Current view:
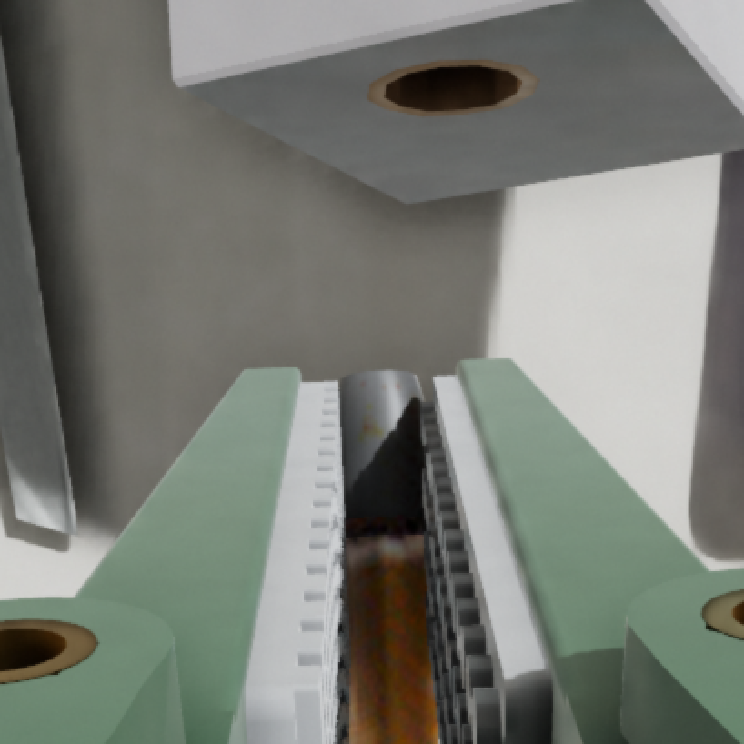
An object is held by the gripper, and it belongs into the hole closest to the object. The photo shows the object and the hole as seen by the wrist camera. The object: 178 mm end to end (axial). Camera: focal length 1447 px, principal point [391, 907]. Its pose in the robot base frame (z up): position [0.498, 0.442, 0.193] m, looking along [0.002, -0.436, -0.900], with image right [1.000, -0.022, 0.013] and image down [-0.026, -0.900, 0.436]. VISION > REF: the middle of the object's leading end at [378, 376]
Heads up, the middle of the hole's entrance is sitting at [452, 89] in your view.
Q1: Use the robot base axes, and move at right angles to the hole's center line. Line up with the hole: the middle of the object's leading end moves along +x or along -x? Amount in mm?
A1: 6.7 mm +x
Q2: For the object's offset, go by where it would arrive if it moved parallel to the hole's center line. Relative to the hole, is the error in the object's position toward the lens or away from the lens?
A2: Toward the lens
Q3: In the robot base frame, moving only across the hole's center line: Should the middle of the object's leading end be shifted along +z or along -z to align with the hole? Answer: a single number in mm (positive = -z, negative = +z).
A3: 2.3
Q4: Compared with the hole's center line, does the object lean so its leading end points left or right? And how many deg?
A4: 0.8 degrees left
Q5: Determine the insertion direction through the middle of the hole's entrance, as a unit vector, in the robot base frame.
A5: [0.00, 0.97, -0.24]
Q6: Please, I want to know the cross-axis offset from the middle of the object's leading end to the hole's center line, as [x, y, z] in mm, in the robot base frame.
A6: [6.7, -0.6, -2.3]
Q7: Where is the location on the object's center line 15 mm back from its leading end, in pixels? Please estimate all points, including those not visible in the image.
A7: [385, 561]
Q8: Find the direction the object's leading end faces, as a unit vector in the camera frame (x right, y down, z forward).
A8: [-0.04, -0.98, -0.19]
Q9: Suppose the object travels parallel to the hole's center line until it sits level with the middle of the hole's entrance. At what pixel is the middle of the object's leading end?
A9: [370, 81]
